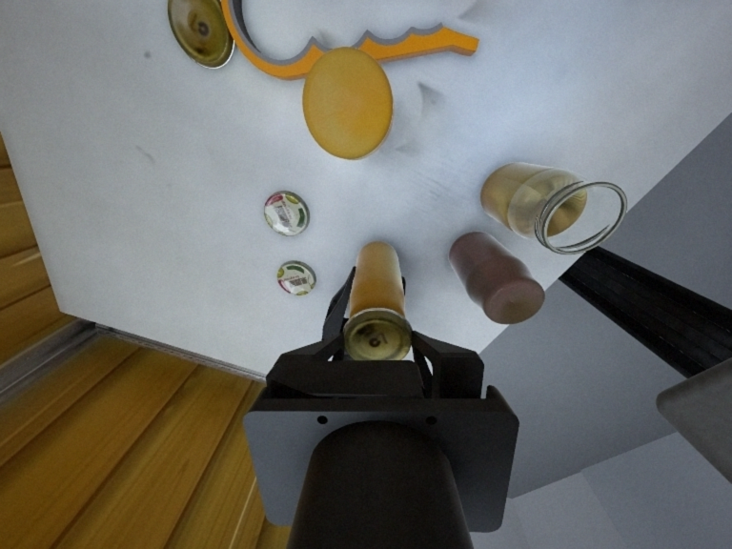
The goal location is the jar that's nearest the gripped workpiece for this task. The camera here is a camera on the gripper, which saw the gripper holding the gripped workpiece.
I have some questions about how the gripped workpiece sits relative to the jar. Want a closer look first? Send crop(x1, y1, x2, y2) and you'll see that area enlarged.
crop(320, 280, 430, 390)
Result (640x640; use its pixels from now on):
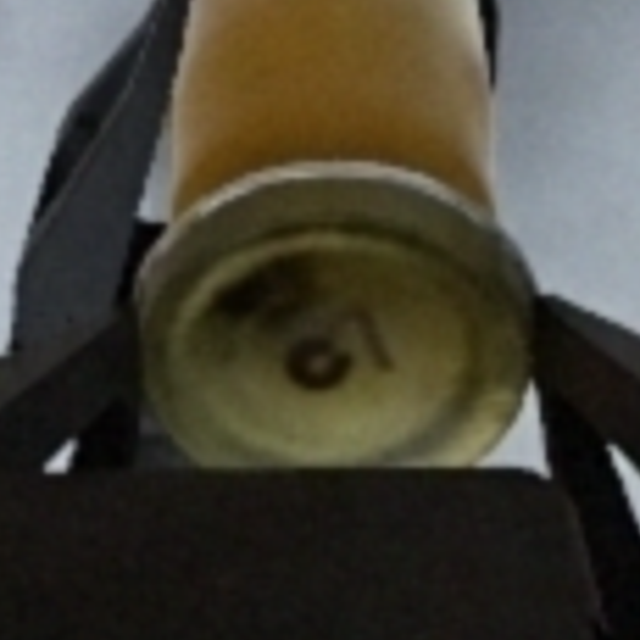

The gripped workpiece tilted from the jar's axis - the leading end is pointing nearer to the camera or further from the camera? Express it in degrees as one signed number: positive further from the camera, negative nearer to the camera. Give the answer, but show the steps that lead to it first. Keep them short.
If it were straight, the gripped workpiece would be seen about 45° from end-on
It's seen about 41° from end-on
Its tail end leans 45 - 41 = 4° nearer to the camera, so its leading end points further from the camera
=> 4

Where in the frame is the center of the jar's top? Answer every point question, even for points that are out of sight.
(332, 262)

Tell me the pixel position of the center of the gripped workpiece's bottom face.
(335, 324)

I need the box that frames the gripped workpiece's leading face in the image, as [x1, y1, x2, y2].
[133, 155, 538, 472]

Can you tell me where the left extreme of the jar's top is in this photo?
(176, 260)

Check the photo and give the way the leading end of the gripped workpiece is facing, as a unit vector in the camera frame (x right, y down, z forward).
[0.03, -0.44, 0.90]

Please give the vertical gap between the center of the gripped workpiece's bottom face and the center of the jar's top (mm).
15.3 mm

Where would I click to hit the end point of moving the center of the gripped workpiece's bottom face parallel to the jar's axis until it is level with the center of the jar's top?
(335, 251)

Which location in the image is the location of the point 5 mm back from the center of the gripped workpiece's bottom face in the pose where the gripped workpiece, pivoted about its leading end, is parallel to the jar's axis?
(335, 350)
